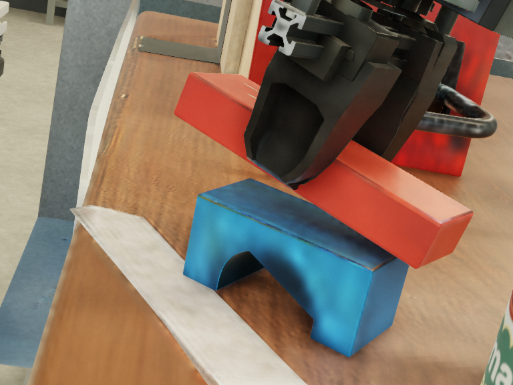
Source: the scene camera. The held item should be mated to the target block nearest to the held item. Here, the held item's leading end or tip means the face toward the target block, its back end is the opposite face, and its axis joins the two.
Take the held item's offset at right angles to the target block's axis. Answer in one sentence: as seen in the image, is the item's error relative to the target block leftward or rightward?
Its error is leftward.

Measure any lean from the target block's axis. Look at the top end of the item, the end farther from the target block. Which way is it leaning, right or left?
Right

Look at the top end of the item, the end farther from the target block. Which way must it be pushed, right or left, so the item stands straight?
Left

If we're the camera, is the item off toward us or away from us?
away from us
